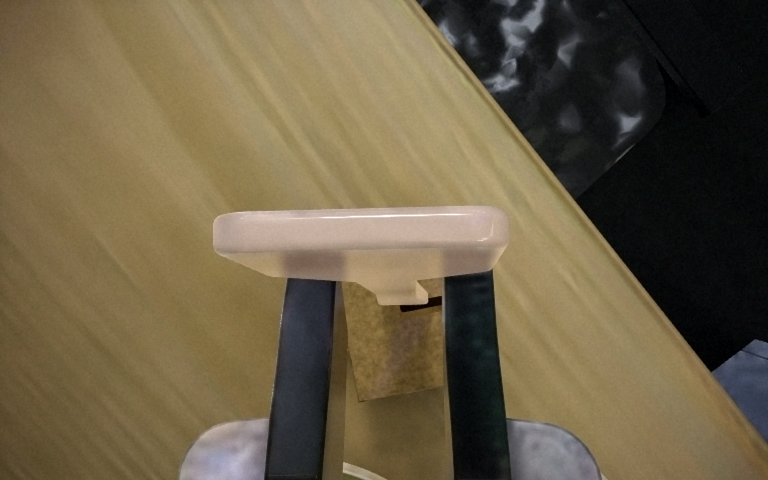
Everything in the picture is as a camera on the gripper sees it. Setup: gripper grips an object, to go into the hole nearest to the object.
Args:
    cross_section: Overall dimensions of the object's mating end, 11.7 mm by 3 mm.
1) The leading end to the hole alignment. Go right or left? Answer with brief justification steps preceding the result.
Leading end at (403,298), hole at (424,306)
Gap along the axis ≈ 4.4 mm
Pushed straight in, it lands at (403,297)
Its miss has a component of 21.0 px left
Scale that way ≈ 4.16 px/mm
Offset = 21.0 / 4.16 = 5.0 mm
Answer: right
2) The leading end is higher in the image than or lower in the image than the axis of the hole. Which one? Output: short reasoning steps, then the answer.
Leading end at (403,298), hole at (424,306)
Gap along the axis ≈ 4.4 mm
Pushed straight in, it lands at (403,297)
Its miss has a component of 9.6 px up in the image
Scale that way ≈ 4.15 px/mm
Offset = 9.6 / 4.15 = 2.3 mm
Answer: higher
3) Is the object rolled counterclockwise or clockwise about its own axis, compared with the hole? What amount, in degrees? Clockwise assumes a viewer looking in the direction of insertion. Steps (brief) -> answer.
Across its leading end, its midline runs from (380,299) to (425,298)
Matched to the hole, that would run from (380,302) to (425,294)
So it's rolled about 10° clockwise
Answer: 10° clockwise
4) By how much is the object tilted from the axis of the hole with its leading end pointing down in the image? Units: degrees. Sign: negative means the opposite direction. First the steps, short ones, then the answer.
Leading end at (403,298)
50 mm back along its center line: (397,289)
If it were straight, that would be at (401,319)
The difference has a component of 29.8 px up in the image
At about 5.55 px/mm, that's 29.8 / 5.55 = 5.4 mm
Its rear end leans asin(5.4 / 50) = 6° that way, so its leading end points down in the image
Answer: +6
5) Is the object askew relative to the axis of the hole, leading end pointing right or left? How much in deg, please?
1° right
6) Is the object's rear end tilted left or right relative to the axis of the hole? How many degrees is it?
1° left
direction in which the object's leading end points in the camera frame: [0.04, 0.10, 0.99]
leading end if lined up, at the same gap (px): (424,308)
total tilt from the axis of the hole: 6°
